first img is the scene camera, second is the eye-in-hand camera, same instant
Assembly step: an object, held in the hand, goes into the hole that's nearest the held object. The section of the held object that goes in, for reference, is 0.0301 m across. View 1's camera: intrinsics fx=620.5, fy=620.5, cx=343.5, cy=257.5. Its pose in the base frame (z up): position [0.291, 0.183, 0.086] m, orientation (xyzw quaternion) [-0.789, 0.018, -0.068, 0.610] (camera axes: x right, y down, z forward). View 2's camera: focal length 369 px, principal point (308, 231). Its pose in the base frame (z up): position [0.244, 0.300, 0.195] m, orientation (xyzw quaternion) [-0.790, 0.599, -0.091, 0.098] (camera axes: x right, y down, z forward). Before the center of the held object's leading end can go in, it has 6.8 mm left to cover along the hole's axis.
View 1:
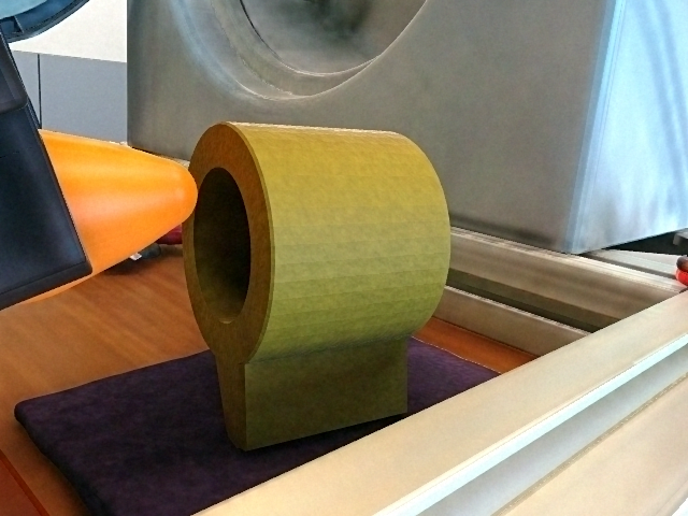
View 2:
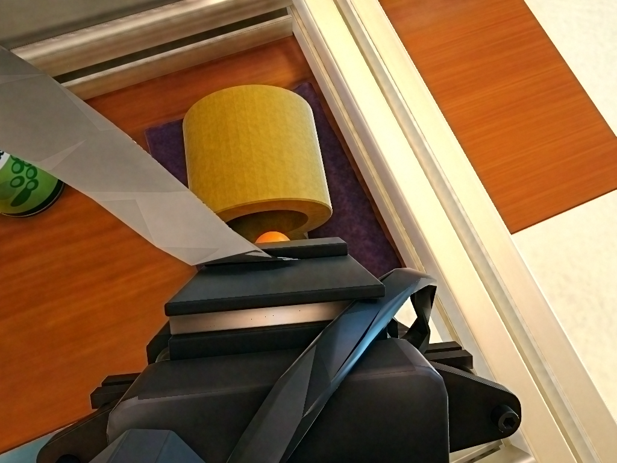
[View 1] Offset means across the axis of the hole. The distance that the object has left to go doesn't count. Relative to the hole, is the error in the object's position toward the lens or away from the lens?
Toward the lens
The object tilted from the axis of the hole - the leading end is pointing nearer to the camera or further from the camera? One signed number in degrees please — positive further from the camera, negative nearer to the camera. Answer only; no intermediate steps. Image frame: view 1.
-3.6
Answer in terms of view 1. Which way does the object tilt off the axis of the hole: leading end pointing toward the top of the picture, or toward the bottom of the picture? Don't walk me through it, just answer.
up
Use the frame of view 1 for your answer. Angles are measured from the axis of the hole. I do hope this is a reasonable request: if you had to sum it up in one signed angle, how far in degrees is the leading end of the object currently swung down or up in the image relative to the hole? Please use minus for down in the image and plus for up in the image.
+8.6°
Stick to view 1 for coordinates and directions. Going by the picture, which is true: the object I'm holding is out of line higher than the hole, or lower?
higher
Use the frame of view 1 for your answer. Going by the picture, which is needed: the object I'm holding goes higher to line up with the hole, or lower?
lower
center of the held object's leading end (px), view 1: (195, 188)
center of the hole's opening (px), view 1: (219, 245)
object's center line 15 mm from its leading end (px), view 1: (124, 199)
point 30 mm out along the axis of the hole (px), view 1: (79, 252)
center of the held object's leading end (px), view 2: (270, 231)
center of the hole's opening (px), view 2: (264, 225)
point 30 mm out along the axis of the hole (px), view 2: (275, 299)
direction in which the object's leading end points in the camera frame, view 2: [-0.14, -0.99, 0.10]
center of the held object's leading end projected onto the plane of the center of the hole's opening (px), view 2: (268, 214)
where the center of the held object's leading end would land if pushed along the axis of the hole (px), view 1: (225, 188)
